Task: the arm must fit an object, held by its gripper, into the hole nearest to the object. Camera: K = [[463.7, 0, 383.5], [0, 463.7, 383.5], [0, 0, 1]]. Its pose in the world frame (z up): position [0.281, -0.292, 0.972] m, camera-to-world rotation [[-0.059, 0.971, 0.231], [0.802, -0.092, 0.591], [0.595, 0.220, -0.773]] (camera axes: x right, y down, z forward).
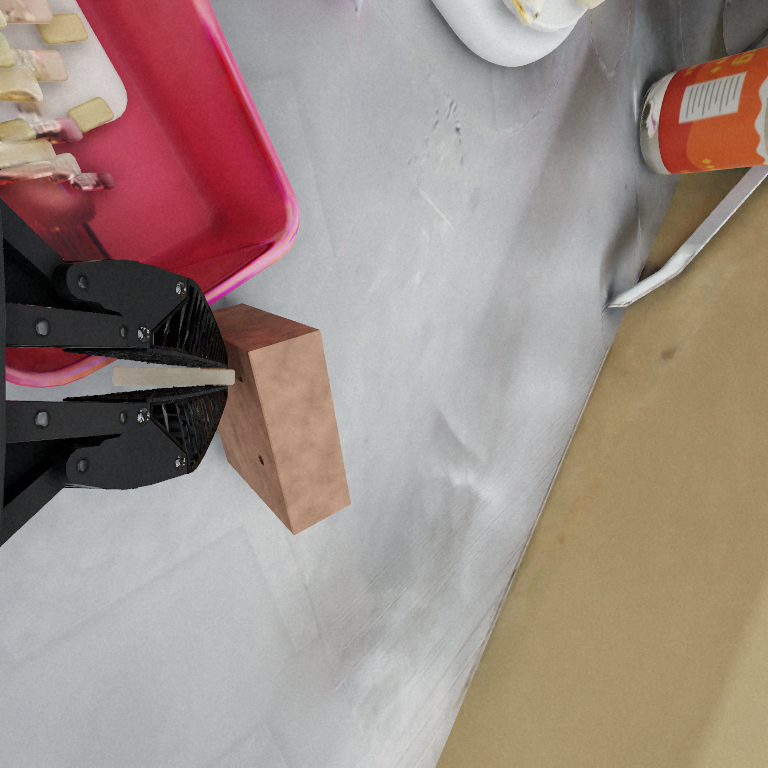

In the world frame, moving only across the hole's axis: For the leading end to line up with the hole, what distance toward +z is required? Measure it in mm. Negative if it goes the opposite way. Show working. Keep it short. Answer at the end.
Move toward the bottom of the picture ≈ -2.0 mm, along [0.93, 0.23, 0.30]
Move further from the camera ≈ -5.8 mm, along [0.29, 0.07, -0.95]
z: -2.0 × 0.3 + -5.8 × -0.95 = 4.9 mm
Final answer: 4.9
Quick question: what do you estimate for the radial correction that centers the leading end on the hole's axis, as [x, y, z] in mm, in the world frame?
[-3.6, -0.9, 4.9]
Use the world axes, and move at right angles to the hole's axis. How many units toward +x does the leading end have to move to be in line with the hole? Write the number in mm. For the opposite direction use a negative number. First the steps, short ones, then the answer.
Move toward the bottom of the picture ≈ -2.0 mm, along [0.93, 0.23, 0.30]
Move further from the camera ≈ -5.8 mm, along [0.29, 0.07, -0.95]
x: -2.0 × 0.93 + -5.8 × 0.29 = -3.5 mm
Final answer: -3.5
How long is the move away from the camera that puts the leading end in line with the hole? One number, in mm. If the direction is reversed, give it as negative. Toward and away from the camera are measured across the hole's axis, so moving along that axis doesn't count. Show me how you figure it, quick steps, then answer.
Leading end at [234, 376], hole at [237, 370]
Gap along the axis ≈ 0.8 mm
Pushed straight in, it lands at [235, 376]
Its miss has a component of 3.6 px further from the camera
Scale that way ≈ 0.62 px/mm
Offset = 3.6 / 0.62 = 5.8 mm
Final answer: -5.8
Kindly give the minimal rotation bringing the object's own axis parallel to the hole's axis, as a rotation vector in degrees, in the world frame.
[-4, -1, 19]
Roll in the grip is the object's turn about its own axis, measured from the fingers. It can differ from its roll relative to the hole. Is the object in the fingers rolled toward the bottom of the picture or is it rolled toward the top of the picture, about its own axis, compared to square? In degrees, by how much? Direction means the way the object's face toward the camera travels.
Unclear from this view: somewhere between 21 degrees up and 8 degrees down. A closer look or another angle would help.
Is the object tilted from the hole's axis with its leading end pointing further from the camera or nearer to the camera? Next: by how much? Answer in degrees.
2 degrees further
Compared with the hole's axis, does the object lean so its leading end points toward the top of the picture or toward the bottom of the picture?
down
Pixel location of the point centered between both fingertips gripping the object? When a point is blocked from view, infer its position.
[218, 376]
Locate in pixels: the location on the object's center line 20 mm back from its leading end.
[185, 376]
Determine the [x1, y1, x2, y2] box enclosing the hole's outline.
[232, 358, 242, 382]
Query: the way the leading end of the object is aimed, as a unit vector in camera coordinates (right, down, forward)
[0.84, 0.00, 0.55]
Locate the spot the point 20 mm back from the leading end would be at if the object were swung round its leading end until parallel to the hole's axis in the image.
[188, 392]
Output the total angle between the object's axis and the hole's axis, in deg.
19
